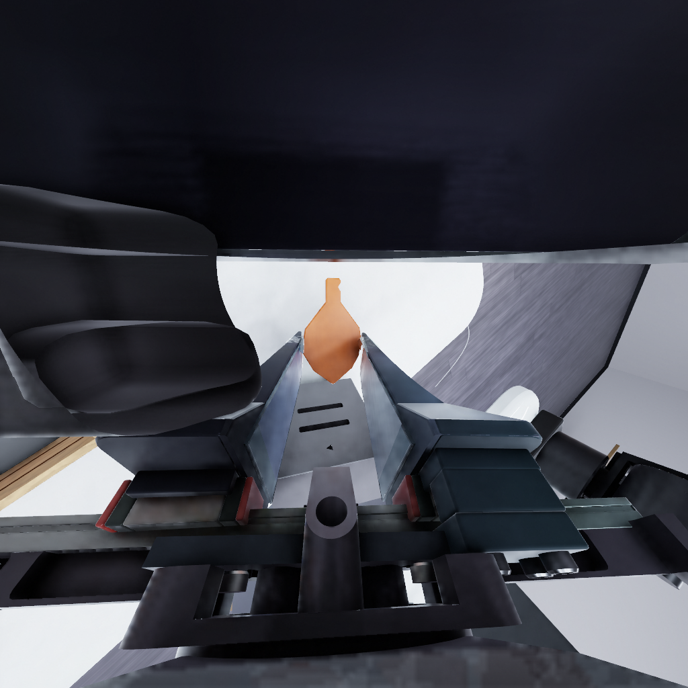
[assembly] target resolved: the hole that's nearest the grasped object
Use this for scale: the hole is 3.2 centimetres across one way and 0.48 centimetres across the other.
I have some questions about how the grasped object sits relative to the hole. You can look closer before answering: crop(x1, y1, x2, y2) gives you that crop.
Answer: crop(210, 260, 450, 500)
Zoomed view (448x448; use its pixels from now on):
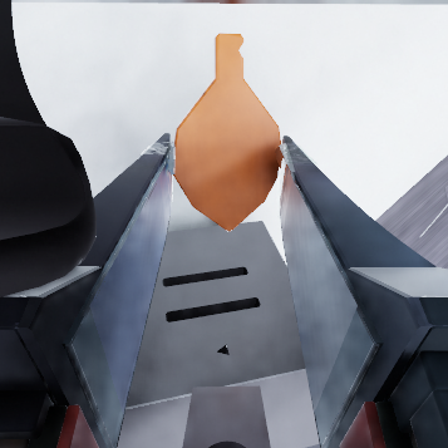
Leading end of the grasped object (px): [228, 230]
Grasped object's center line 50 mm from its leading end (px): [228, 61]
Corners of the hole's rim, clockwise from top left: [165, 312], [257, 296], [261, 306], [166, 322]
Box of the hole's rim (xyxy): [165, 296, 261, 322]
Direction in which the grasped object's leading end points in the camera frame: [-0.01, 0.98, 0.19]
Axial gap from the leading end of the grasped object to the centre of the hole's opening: 33 mm
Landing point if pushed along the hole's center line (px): [228, 312]
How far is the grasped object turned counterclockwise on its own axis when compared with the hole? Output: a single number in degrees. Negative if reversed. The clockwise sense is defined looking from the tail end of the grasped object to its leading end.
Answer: 0
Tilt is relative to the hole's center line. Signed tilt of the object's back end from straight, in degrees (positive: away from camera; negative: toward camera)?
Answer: +12°
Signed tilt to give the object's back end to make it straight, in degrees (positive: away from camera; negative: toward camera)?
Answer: -12°
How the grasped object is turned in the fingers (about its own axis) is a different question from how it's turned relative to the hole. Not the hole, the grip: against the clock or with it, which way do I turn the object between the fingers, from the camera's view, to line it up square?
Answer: with
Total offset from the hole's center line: 5 mm
